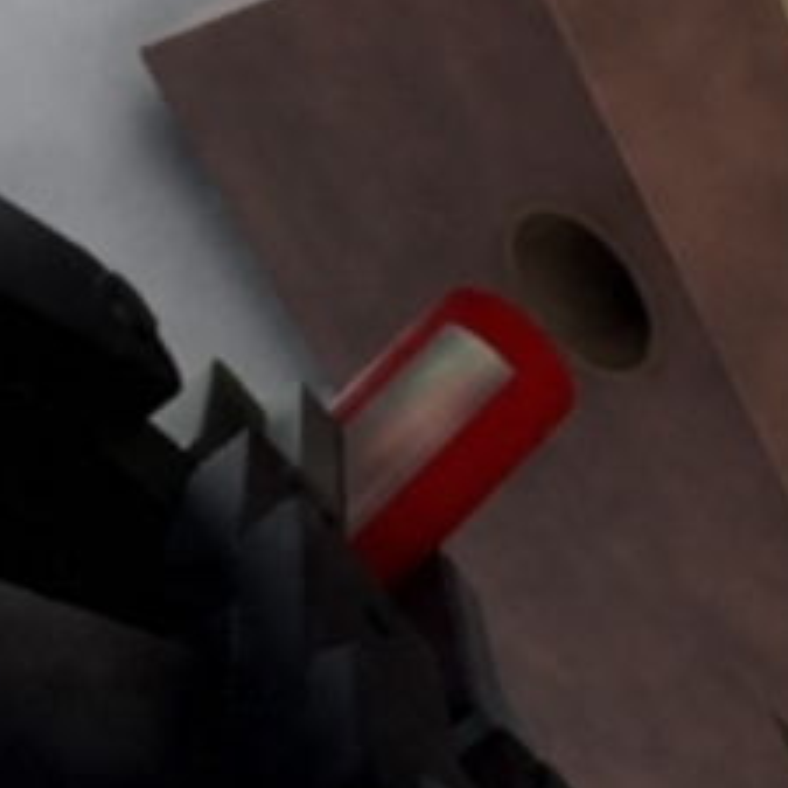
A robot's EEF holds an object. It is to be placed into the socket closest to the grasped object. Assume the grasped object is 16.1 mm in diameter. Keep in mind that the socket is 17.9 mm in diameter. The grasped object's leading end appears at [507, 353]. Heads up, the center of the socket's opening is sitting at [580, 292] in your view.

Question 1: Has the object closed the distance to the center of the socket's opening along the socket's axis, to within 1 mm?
no
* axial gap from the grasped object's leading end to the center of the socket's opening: 12 mm
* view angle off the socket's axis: 58.4°
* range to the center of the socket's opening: 19.1 cm
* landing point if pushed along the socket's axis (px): [591, 287]
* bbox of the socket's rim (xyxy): [513, 212, 650, 371]
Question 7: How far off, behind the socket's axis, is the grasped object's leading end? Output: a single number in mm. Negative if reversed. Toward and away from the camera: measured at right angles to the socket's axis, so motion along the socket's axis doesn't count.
-2
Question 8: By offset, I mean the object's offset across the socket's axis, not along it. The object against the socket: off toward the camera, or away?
toward the camera
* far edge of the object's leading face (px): [476, 376]
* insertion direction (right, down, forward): [0.73, -0.58, 0.36]
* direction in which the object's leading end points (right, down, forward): [0.66, -0.67, 0.34]
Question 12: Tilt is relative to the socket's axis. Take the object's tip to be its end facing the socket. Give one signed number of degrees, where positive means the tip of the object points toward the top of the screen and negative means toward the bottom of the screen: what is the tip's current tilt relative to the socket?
6.3
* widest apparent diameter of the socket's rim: 185 px
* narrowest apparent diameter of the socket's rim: 99 px
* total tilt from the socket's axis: 6.4°
